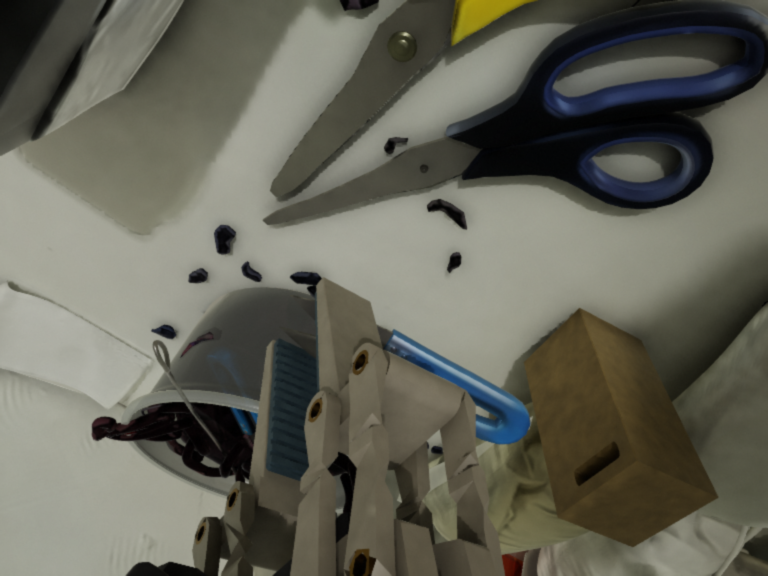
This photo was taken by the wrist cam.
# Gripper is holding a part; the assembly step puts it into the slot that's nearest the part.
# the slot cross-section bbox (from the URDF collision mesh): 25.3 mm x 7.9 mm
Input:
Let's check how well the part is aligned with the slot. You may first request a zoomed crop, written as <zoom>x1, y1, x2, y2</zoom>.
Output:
<zoom>410, 310, 670, 570</zoom>
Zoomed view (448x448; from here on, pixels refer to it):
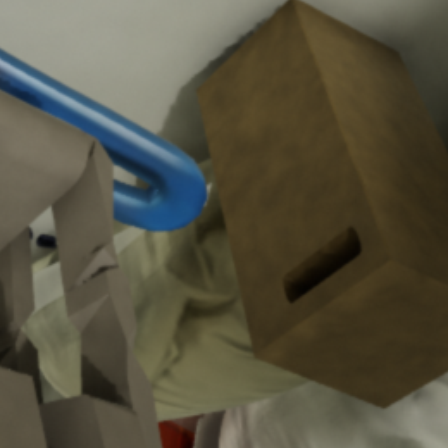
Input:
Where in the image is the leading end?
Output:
[197, 210]
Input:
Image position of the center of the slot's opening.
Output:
[320, 265]
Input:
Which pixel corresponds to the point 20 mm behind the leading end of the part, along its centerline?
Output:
[127, 173]
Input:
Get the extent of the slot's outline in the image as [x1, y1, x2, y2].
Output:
[281, 223, 363, 305]
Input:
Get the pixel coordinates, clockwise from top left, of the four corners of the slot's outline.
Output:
[281, 277], [353, 223], [363, 251], [288, 305]
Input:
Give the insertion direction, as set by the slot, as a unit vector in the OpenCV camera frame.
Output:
[0.87, 0.42, 0.25]
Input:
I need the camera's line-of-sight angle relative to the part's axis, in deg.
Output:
58 degrees
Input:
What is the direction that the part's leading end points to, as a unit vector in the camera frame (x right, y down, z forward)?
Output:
[0.85, 0.47, 0.21]
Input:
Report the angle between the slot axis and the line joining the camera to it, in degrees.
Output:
49 degrees
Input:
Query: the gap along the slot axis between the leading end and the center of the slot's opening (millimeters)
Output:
34 mm
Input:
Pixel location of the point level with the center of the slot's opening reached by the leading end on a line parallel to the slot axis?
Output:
[312, 260]
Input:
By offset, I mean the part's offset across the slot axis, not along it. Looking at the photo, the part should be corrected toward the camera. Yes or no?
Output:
Yes
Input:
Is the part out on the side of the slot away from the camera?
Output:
Yes
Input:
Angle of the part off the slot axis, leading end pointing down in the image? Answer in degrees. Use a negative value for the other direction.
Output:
4
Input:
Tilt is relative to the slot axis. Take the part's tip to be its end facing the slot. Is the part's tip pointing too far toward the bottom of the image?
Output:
Yes
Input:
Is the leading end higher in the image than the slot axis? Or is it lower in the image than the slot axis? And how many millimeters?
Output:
0 mm
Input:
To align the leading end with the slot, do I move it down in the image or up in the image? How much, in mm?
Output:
0 mm
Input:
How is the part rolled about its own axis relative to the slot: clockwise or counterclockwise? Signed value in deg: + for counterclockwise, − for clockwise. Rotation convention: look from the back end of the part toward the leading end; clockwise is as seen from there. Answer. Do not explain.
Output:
11
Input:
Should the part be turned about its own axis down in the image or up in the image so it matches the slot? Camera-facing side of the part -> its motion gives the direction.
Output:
down
